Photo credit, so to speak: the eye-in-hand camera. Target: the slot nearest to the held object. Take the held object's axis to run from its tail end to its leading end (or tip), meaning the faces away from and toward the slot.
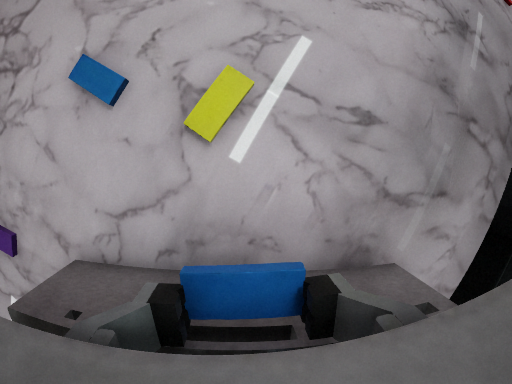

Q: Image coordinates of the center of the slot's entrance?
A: (239, 334)
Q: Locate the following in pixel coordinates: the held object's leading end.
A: (245, 314)
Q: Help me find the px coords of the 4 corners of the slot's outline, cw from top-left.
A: (184, 325), (292, 324), (298, 339), (180, 339)
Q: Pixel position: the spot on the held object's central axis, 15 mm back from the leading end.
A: (242, 280)
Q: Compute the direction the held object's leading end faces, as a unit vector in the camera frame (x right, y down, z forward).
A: [0.03, 0.99, 0.15]
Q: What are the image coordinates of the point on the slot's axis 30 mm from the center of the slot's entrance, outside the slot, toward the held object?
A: (239, 270)
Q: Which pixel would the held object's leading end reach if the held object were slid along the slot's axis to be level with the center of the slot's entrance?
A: (244, 339)
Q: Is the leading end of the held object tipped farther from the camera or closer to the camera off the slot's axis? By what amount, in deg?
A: Farther, 1°
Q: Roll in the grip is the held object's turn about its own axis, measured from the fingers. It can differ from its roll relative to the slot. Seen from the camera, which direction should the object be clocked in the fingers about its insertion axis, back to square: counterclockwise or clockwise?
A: counterclockwise
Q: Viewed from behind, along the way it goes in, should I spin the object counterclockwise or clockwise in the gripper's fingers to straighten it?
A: counterclockwise
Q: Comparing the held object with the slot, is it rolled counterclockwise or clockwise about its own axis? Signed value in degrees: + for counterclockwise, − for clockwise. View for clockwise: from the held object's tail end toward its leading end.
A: -2
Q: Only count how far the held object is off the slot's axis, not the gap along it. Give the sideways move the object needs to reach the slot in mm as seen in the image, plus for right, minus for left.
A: -2.2 mm
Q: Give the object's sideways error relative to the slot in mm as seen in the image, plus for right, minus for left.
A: +2.2 mm
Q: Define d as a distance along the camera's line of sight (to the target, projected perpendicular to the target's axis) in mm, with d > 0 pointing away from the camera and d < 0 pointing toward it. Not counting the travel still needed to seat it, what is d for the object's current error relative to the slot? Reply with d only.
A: -3.5
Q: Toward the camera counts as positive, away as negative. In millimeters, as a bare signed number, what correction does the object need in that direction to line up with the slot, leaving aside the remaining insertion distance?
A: -3.5
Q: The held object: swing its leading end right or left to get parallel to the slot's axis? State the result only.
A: Left
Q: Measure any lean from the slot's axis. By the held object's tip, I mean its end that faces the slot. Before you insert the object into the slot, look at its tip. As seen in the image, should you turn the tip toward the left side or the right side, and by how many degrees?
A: The left side, 4 degrees
